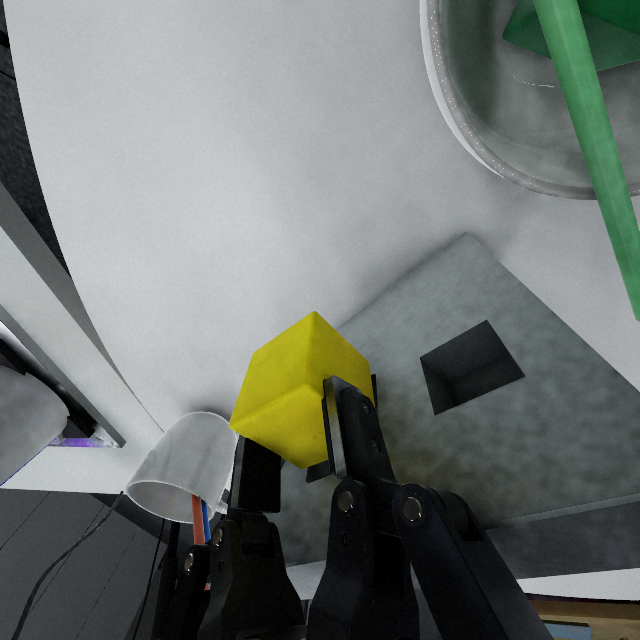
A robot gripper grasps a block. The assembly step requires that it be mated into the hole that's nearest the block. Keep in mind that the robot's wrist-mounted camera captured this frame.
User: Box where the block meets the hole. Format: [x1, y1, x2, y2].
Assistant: [230, 340, 420, 530]
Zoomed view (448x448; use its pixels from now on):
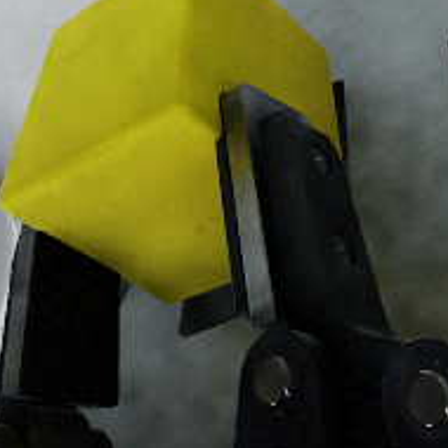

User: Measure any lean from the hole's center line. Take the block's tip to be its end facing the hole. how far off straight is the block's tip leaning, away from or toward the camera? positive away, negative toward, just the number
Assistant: +8°

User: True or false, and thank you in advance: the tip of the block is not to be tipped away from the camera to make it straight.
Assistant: True

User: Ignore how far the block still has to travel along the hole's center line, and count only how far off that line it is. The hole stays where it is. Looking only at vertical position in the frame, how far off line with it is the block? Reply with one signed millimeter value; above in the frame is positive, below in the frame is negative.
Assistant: +4 mm

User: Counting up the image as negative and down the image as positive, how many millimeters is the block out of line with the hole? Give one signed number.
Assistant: -4 mm
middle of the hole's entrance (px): x=265, y=201
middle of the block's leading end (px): x=254, y=173
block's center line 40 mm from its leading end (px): x=135, y=83
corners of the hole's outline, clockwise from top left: x=206, y=156, x=343, y=76, x=355, y=271, x=176, y=342
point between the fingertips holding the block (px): x=163, y=147
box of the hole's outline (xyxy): [176, 76, 355, 342]
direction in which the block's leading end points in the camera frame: [0.66, 0.62, 0.43]
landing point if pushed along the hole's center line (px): x=274, y=187
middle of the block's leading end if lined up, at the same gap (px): x=245, y=187
